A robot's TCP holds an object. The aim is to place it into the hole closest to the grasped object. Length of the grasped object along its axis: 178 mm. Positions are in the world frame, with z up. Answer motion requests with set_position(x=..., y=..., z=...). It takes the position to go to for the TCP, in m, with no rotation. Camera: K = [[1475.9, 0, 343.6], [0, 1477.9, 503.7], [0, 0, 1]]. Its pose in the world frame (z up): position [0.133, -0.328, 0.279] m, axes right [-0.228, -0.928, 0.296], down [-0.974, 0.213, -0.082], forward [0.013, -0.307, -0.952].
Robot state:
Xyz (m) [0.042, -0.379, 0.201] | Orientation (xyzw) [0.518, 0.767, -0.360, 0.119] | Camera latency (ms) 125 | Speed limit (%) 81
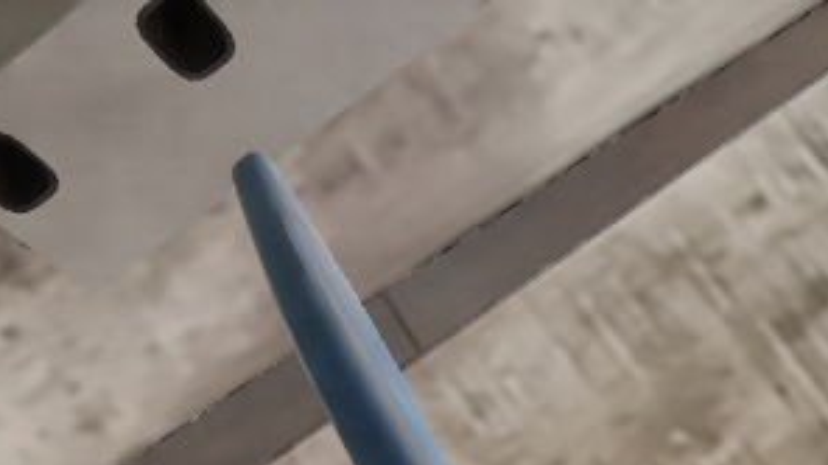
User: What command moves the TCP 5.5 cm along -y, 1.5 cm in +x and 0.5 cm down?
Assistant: set_position(x=0.057, y=-0.434, z=0.196)
